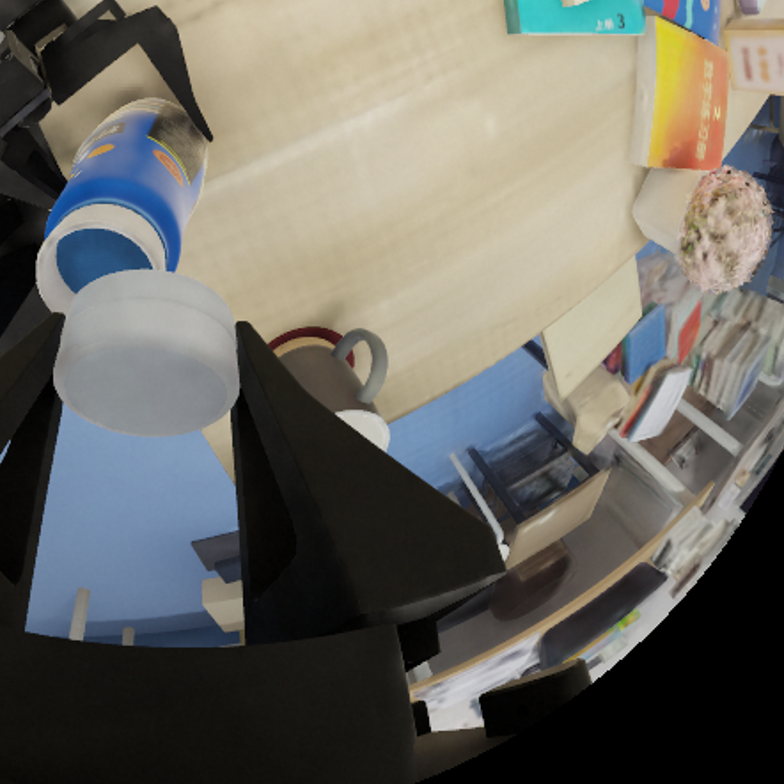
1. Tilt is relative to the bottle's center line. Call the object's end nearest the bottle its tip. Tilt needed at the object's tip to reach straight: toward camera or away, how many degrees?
Away, 17°
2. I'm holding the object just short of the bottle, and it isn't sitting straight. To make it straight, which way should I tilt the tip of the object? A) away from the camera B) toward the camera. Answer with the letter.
A
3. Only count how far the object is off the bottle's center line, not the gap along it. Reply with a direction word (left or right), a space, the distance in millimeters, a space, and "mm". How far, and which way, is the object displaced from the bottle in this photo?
right 16 mm
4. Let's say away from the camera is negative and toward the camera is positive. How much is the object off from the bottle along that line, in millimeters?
-4 mm
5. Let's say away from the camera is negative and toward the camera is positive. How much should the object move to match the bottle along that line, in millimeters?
+4 mm
